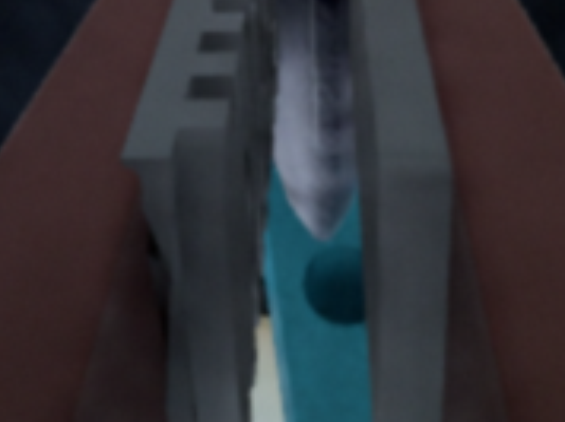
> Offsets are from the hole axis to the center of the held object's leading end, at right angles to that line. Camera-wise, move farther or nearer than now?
Farther
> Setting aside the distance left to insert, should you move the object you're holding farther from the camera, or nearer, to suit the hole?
Farther
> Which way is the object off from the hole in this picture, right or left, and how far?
Left, 2.4 mm
